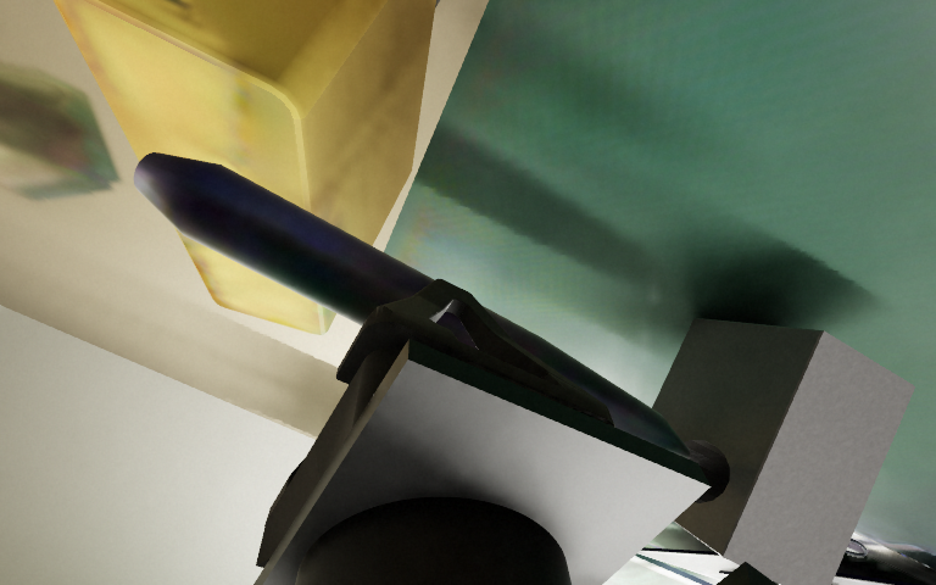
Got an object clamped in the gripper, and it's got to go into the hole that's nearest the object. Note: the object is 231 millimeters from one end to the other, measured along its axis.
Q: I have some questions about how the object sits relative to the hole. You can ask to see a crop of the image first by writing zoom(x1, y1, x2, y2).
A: zoom(560, 360, 740, 540)
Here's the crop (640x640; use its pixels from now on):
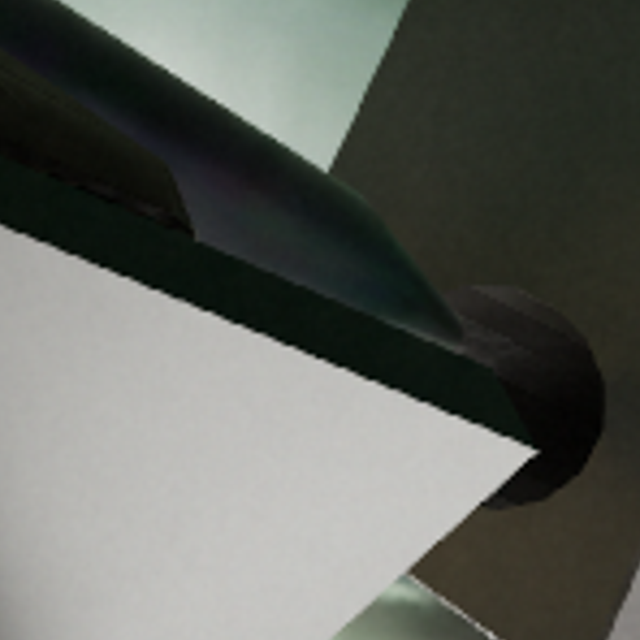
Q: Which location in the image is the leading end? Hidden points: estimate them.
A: (442, 330)
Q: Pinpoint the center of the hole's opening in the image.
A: (482, 392)
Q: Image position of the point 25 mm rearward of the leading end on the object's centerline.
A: (270, 240)
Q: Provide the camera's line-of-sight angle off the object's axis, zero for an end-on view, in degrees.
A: 54°
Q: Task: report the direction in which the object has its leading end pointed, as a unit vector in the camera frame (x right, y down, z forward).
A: [0.87, 0.47, 0.18]
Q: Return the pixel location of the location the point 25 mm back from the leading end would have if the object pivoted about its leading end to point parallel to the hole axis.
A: (271, 243)
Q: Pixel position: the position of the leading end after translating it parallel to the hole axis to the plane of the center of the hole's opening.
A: (486, 352)
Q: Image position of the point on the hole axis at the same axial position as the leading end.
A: (437, 369)
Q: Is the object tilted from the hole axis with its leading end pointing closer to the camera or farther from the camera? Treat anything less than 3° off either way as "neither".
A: neither
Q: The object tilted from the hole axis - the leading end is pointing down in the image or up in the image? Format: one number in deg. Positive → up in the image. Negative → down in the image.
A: 0
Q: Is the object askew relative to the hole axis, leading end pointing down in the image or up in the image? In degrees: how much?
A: 0°
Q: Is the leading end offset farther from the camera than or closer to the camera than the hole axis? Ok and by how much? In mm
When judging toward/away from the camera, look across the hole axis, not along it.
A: farther, 2.1 mm
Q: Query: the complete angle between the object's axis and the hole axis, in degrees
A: 1°
